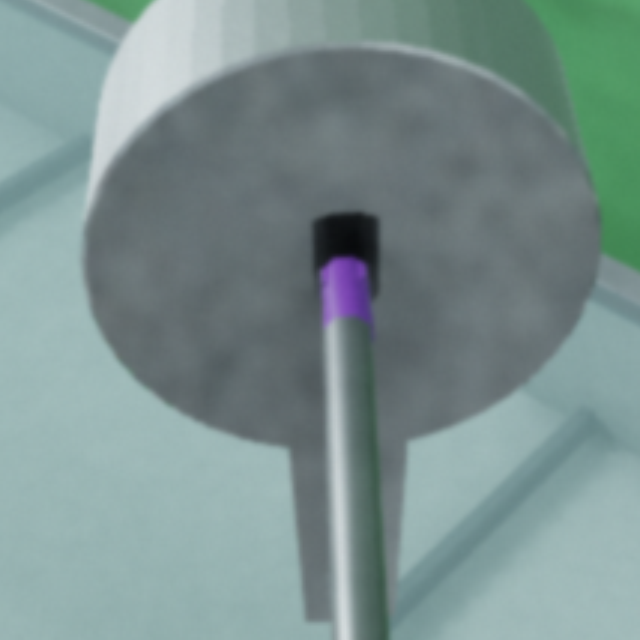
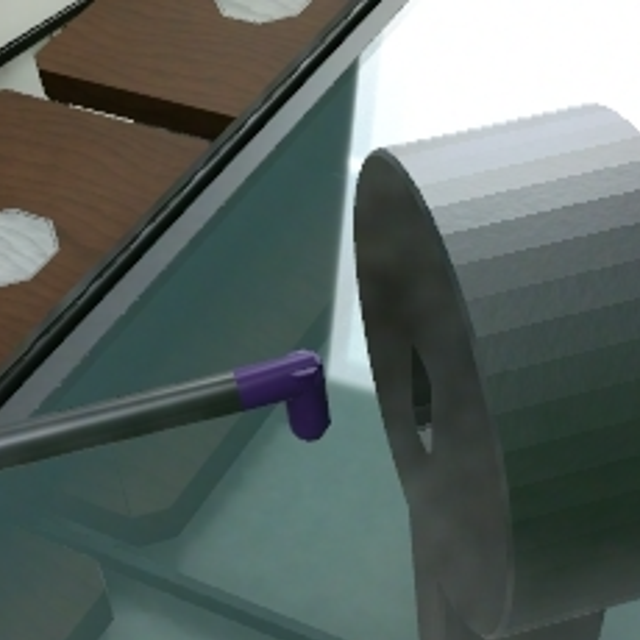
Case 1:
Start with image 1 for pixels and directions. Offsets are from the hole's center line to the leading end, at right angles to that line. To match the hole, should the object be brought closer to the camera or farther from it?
Farther
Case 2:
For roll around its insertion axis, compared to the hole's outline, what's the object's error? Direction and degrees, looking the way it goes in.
Counterclockwise 5.3°
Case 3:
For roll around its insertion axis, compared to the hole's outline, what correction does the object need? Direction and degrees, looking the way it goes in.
Clockwise 5.3°
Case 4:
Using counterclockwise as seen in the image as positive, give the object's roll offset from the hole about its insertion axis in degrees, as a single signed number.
5.3
